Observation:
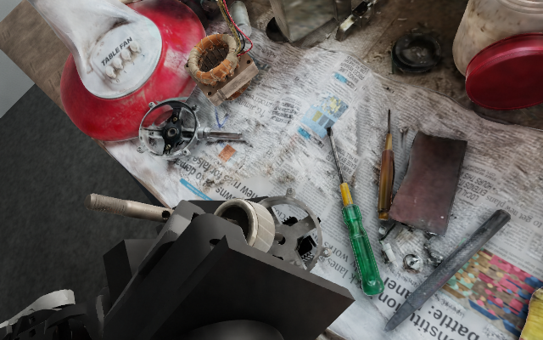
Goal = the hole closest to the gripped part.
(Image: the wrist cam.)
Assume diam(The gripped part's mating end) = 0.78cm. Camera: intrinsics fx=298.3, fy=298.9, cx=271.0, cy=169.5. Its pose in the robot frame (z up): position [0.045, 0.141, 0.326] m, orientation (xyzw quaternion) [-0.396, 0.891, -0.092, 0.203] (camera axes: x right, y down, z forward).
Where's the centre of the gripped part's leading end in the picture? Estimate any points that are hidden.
(279, 237)
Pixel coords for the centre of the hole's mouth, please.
(281, 240)
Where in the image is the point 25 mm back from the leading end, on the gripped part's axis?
(263, 234)
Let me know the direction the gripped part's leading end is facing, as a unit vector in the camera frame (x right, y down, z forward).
[0.55, 0.28, 0.79]
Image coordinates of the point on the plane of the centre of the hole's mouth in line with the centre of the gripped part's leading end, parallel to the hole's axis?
(281, 238)
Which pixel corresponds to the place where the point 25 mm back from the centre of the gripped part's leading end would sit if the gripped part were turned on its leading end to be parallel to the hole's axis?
(271, 233)
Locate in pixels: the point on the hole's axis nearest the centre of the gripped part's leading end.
(278, 239)
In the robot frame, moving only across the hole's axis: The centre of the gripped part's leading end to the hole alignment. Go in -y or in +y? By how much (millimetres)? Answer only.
1.6 mm +y
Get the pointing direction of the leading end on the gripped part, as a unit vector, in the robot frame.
[-0.17, -0.22, -0.96]
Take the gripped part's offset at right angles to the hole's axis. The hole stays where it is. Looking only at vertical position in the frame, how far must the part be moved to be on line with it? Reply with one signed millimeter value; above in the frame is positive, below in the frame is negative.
-1.9 mm
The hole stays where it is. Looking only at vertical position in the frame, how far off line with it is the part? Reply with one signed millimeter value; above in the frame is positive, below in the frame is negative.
+1.9 mm
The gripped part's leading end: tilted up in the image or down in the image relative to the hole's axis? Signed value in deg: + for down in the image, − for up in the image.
-7
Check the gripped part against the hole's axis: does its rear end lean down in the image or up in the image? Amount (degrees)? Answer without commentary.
7 deg down
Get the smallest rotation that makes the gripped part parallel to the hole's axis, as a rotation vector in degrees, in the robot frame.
[13, -10, 0]
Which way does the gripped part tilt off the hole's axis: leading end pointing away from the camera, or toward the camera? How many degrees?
15 deg toward
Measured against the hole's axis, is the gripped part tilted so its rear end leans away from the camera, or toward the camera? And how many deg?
15 deg away
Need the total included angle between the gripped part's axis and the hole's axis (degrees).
17
